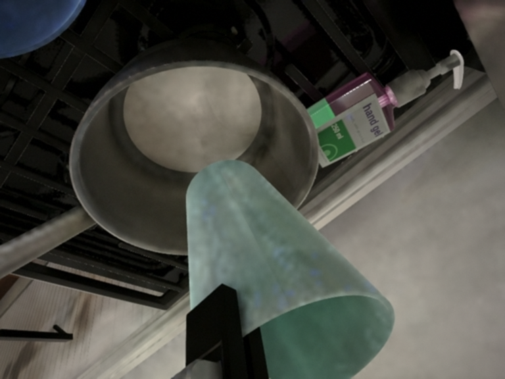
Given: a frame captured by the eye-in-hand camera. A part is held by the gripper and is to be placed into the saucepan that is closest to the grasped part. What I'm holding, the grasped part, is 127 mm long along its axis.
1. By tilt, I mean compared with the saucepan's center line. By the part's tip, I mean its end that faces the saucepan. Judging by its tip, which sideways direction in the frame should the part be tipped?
Right
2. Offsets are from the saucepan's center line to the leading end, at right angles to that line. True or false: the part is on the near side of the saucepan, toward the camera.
True
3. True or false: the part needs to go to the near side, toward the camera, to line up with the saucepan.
False
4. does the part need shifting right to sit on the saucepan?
no
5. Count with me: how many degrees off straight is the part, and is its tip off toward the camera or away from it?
6 degrees, away from the camera.
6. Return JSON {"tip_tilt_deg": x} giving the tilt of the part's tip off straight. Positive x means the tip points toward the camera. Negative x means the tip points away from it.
{"tip_tilt_deg": -6}
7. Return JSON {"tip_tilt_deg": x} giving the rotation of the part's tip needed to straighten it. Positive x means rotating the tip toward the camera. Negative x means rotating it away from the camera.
{"tip_tilt_deg": 6}
